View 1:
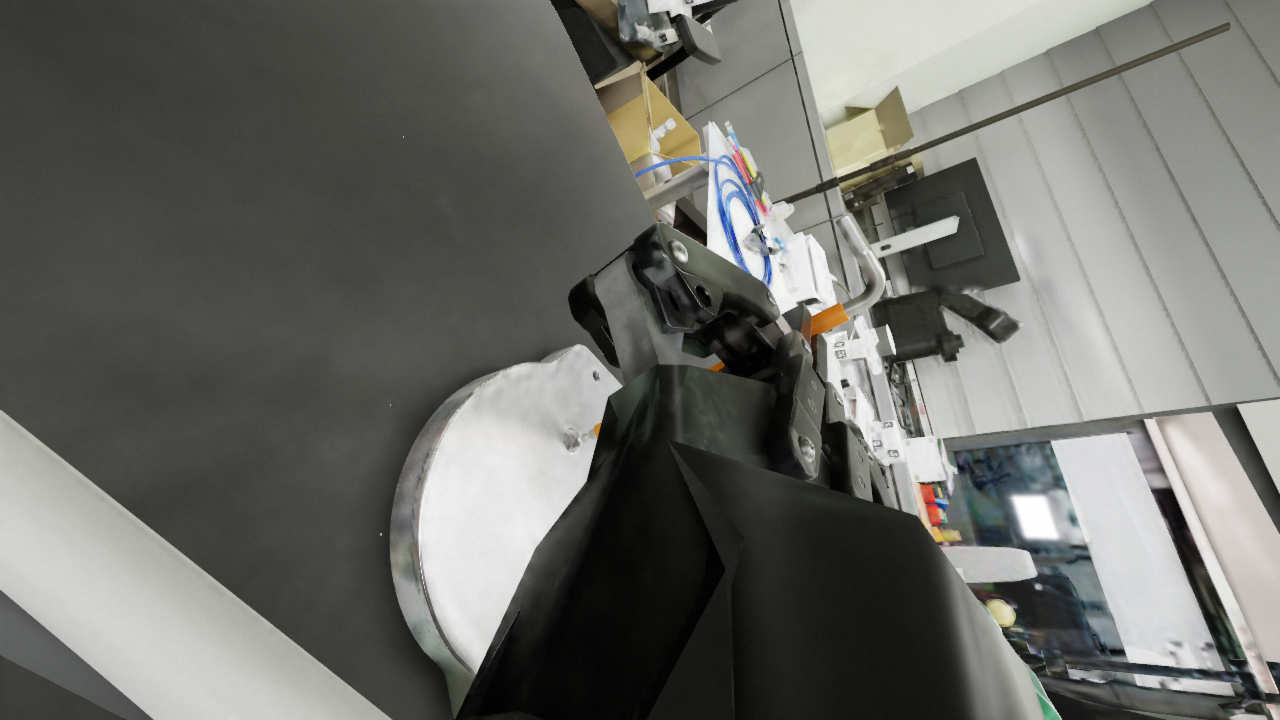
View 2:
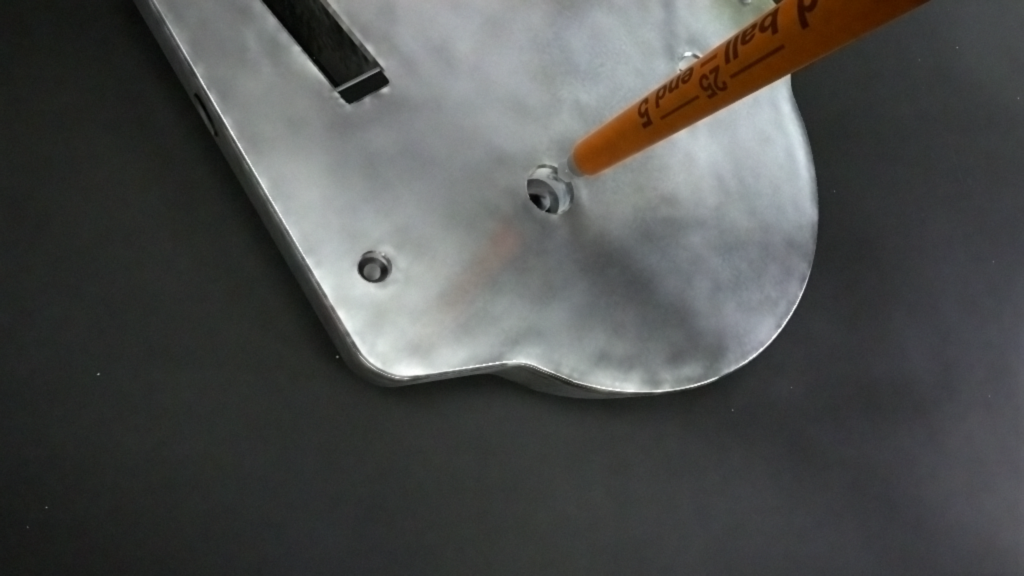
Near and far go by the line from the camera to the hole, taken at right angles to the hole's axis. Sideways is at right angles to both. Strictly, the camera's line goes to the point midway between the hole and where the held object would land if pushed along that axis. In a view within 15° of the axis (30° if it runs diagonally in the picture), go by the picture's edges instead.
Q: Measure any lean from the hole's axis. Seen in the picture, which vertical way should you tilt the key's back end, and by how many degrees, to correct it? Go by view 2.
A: Up, 6°

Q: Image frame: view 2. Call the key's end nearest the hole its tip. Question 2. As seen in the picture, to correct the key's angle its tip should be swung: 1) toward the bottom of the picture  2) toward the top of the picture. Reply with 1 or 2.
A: 1

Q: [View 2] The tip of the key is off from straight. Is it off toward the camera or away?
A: away
